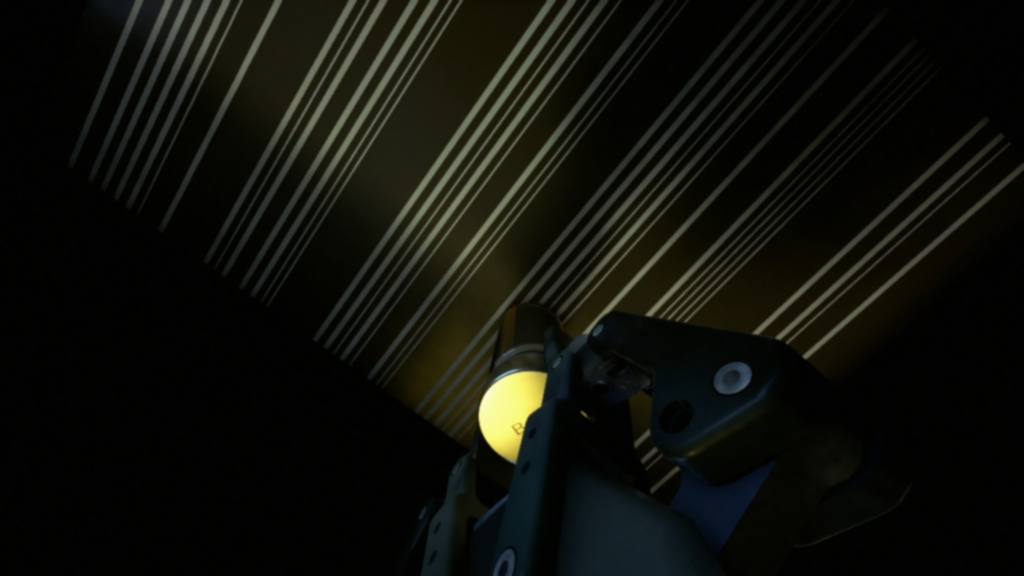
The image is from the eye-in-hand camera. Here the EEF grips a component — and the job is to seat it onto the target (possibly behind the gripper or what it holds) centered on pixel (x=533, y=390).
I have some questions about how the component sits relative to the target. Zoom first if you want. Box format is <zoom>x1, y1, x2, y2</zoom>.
<zoom>460, 280, 640, 460</zoom>
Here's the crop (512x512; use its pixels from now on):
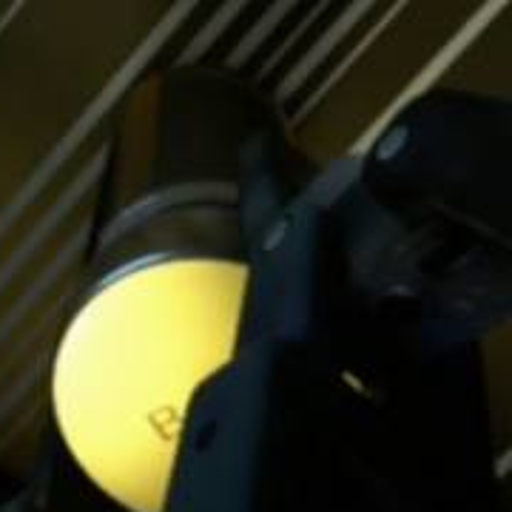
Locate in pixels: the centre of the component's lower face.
(207,342)
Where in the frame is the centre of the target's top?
(209,313)
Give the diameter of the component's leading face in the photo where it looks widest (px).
293 px
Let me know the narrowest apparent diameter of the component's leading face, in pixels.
259 px
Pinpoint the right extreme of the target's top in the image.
(343,309)
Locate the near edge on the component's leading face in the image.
(200,206)
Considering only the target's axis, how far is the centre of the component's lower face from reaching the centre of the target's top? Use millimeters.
8.6 mm
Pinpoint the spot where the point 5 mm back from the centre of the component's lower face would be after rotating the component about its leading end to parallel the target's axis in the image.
(208,362)
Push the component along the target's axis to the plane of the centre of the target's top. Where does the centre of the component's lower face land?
(206,311)
